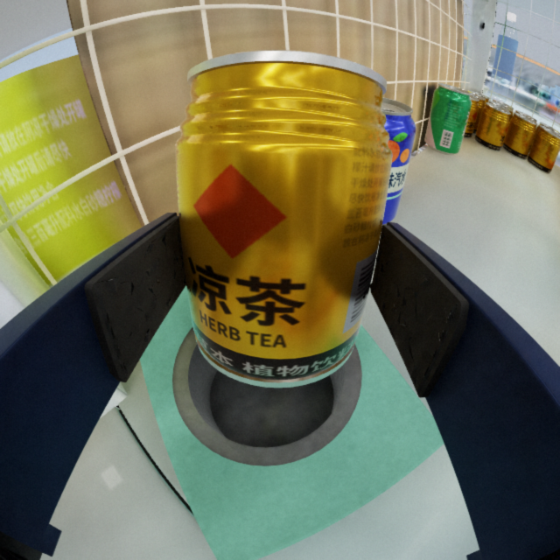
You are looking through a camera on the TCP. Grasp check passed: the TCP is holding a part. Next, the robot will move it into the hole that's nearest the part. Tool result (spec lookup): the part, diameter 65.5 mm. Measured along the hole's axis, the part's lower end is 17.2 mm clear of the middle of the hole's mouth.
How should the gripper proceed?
Tilt the part's rear end 8° left and 19° toward the camera, pivoting on its leading end. Shift the part 7 mm left and 10 mm toward the camera. Then guide it straight in.
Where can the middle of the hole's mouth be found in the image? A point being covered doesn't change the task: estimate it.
(264, 368)
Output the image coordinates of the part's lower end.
(275, 325)
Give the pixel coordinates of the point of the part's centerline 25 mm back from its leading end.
(278, 270)
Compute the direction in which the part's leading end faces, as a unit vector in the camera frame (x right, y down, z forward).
[-0.04, 0.87, 0.49]
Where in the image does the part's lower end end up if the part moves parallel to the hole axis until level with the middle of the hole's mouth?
(277, 345)
